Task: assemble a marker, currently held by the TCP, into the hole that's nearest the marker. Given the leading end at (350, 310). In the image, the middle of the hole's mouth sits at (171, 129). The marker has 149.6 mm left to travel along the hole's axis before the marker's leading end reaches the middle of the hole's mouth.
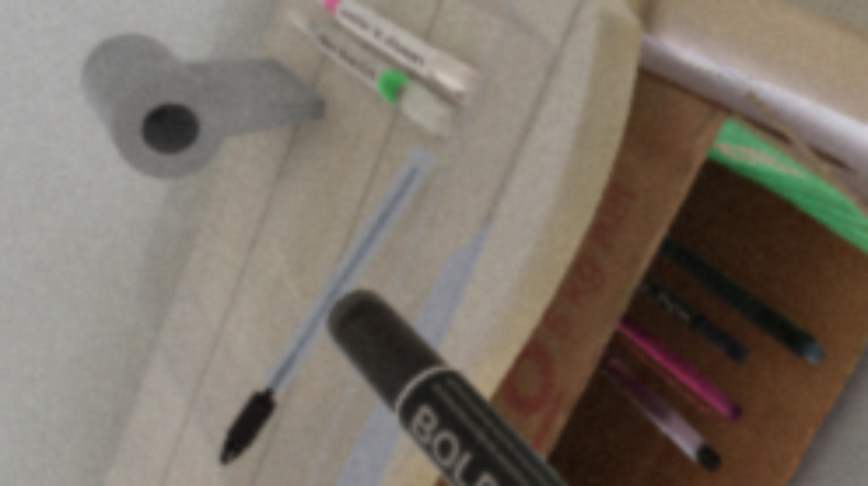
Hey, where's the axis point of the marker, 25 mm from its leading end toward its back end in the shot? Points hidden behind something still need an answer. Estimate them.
(410, 375)

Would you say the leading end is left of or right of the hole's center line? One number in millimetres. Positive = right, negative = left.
3.2

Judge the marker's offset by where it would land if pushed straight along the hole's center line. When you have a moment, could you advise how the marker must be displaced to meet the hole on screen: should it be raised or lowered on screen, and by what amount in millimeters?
Lowered, 8.1 mm

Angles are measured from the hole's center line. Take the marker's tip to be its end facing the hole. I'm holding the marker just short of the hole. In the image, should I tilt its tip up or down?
Down

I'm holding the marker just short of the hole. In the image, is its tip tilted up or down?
Up

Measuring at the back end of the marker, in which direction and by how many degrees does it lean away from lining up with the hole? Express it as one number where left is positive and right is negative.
-6°

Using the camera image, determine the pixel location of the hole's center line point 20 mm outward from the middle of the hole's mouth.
(187, 149)
